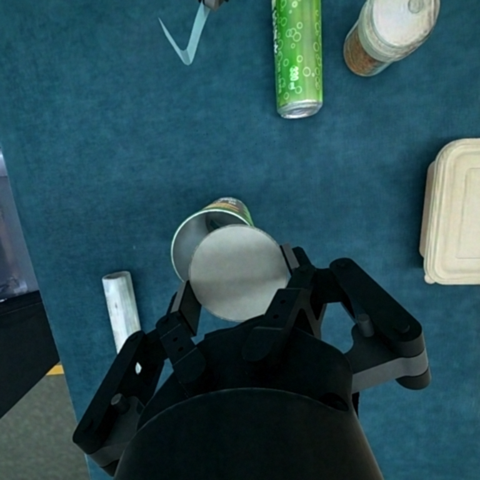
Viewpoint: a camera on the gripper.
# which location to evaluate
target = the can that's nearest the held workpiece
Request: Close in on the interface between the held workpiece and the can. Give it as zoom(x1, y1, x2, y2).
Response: zoom(100, 170, 350, 420)
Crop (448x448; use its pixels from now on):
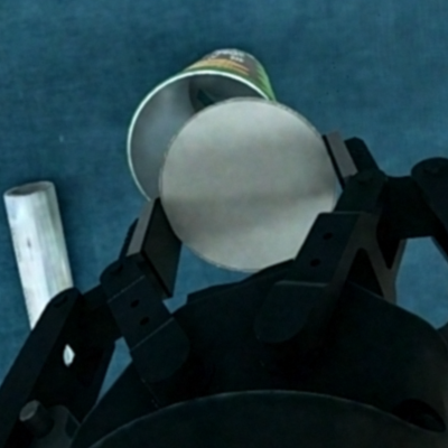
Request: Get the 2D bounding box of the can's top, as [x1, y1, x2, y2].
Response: [125, 69, 290, 228]
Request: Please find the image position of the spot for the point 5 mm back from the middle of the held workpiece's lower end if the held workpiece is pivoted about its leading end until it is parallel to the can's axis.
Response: (248, 187)
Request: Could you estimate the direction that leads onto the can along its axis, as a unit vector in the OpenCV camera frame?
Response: [0.00, -0.20, 0.98]
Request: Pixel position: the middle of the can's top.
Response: (208, 151)
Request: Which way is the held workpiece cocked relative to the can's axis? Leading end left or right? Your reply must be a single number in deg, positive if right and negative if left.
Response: +5
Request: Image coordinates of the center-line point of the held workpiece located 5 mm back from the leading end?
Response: (247, 186)
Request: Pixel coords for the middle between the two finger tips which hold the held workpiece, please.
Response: (248, 185)
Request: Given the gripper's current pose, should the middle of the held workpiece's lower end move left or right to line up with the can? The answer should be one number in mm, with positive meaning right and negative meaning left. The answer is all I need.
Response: -17.9
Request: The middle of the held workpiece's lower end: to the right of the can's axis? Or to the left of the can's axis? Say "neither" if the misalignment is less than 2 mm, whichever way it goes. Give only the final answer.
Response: Right
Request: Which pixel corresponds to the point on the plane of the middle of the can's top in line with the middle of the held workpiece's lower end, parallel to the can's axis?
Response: (248, 178)
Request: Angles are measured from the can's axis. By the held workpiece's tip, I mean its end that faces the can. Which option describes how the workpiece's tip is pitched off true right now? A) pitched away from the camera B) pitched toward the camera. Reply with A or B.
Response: A
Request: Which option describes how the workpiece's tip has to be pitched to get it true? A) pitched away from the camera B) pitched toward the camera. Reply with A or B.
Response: B
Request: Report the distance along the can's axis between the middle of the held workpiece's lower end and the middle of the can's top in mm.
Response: 5.9 mm
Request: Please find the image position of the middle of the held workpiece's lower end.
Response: (248, 183)
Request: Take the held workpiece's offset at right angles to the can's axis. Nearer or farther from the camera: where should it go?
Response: nearer
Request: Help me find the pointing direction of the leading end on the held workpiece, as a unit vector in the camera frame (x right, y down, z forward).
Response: [0.08, -0.14, 0.99]
